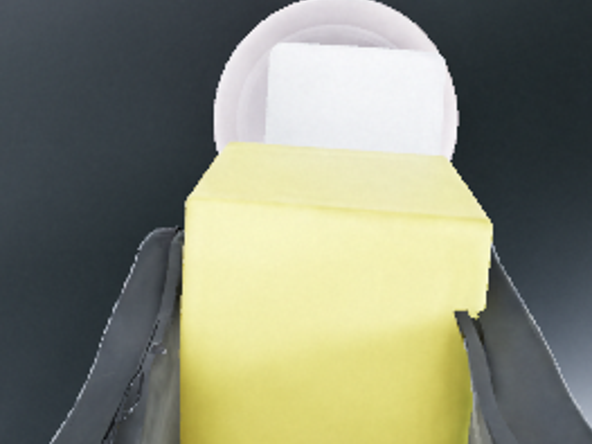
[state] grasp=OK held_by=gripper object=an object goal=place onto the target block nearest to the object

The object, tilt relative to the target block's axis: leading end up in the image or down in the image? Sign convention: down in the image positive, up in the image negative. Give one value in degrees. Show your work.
Leading end at [328, 253]
30 mm back along its center line: [326, 339]
If it were straight, that would be at [323, 310]
The difference has a component of 29.0 px down in the image
At about 8.15 px/mm, that's 29.0 / 8.15 = 3.6 mm
Its back end leans asin(3.6 / 30) = 7° that way, so its leading end points up in the image
Final answer: -7
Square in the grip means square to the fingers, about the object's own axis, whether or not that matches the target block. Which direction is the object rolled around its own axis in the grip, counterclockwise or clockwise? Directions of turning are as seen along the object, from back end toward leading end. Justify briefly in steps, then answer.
Across its leading end, its midline runs from [222, 244] to [437, 262]
Square in the fingers, that would run from [223, 256] to [437, 250]
So it's rolled about 7° clockwise
Final answer: clockwise
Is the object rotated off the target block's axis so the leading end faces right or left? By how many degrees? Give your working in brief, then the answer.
Leading end at [328, 253]
30 mm back along its center line: [326, 339]
If it were straight, that would be at [323, 310]
The difference has a component of 3.2 px right
At about 8.35 px/mm, that's 3.2 / 8.35 = 0.4 mm
Its back end leans asin(0.4 / 30) = 1° that way, so its leading end points left
Final answer: left, 1 deg
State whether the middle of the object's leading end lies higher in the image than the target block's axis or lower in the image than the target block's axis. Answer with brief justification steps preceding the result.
Leading end at [328, 253], target block at [352, 133]
Gap along the axis ≈ 23.8 mm
Pushed straight on, it lands at [331, 224]
Its miss has a component of 91.7 px down in the image
Scale that way ≈ 5.2 px/mm
Offset = 91.7 / 5.2 = 17.6 mm
Final answer: lower
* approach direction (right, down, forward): [0.13, -0.07, 0.99]
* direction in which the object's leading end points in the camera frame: [0.11, -0.19, 0.98]
